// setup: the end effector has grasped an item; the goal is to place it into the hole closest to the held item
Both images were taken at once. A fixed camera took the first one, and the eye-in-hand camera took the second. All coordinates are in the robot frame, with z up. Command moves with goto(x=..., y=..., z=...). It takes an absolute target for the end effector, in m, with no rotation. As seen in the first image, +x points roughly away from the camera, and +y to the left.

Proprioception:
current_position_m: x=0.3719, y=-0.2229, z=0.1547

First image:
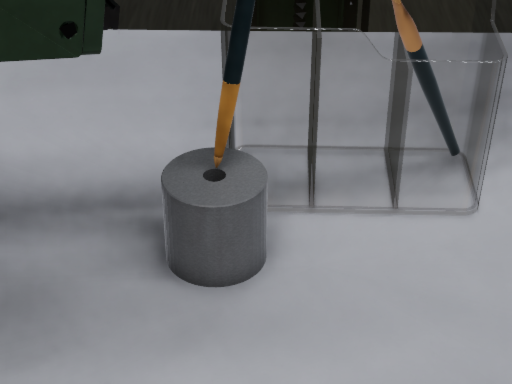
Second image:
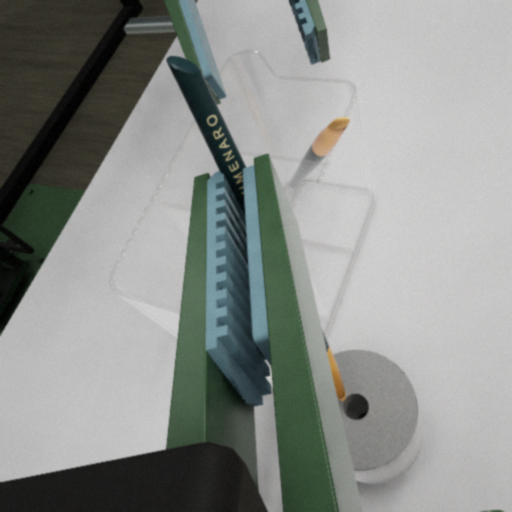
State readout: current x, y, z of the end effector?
x=0.3719, y=-0.2229, z=0.1547

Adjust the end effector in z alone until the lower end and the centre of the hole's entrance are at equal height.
goto(x=0.3719, y=-0.2229, z=0.1544)
